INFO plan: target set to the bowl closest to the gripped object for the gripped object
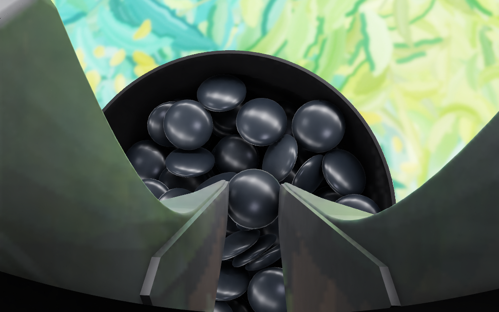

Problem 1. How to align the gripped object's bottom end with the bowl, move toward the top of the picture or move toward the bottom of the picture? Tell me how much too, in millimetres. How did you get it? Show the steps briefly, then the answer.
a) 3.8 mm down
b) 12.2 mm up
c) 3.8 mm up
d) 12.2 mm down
Leading end at [253, 198], bowl at [222, 209]
Gap along the axis ≈ 3.0 mm
Pushed straight in, it lands at [254, 198]
Its miss has a component of 10.2 px toward the top of the picture
Scale that way ≈ 2.65 px/mm
Offset = 10.2 / 2.65 = 3.8 mm
=> a
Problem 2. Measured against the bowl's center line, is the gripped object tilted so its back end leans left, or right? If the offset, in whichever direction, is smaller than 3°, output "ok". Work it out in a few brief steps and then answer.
Leading end at [253, 198]
10 mm back along its center line: [255, 198]
If it were straight, that would be at [251, 197]
The difference has a component of 4.1 px right
At about 2.89 px/mm, that's 4.1 / 2.89 = 1.4 mm
Its back end leans asin(1.4 / 10) = 8° that way, so its leading end points left
=> right
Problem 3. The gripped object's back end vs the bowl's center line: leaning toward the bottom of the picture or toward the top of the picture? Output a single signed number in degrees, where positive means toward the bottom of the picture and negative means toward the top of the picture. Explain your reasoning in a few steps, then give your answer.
Leading end at [253, 198]
10 mm back along its center line: [255, 198]
If it were straight, that would be at [251, 197]
The difference has a component of 1.7 px toward the bottom of the picture
At about 2.91 px/mm, that's 1.7 / 2.91 = 0.6 mm
Its back end leans asin(0.6 / 10) = 3° that way, so its leading end points toward the top of the picture
=> 3
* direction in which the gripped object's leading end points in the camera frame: [-0.06, 0.11, 0.99]
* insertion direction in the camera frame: [0.08, 0.17, 0.98]
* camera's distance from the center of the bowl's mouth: 14.0 cm
